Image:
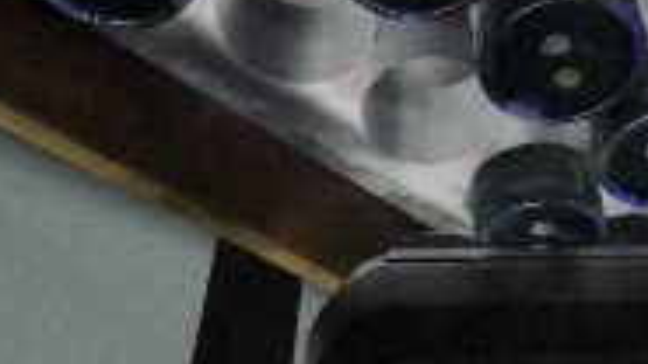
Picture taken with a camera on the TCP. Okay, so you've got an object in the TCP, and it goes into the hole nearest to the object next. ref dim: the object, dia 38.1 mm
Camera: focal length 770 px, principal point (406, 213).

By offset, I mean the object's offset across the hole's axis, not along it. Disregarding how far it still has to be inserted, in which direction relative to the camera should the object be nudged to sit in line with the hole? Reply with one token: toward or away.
toward

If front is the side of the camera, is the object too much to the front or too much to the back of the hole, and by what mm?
Too much to the back, 9.8 mm.

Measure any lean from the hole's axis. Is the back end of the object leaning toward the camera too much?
No

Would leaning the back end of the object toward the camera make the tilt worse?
No
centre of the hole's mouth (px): (432, 116)
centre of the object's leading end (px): (437, 274)
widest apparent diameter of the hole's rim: 144 px
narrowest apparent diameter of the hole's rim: 106 px
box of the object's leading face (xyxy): [359, 229, 515, 312]
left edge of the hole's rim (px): (360, 118)
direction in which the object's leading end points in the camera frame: [0.01, -0.80, 0.60]
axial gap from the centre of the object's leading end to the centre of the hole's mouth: 46.3 mm
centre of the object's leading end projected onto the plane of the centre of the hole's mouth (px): (433, 141)
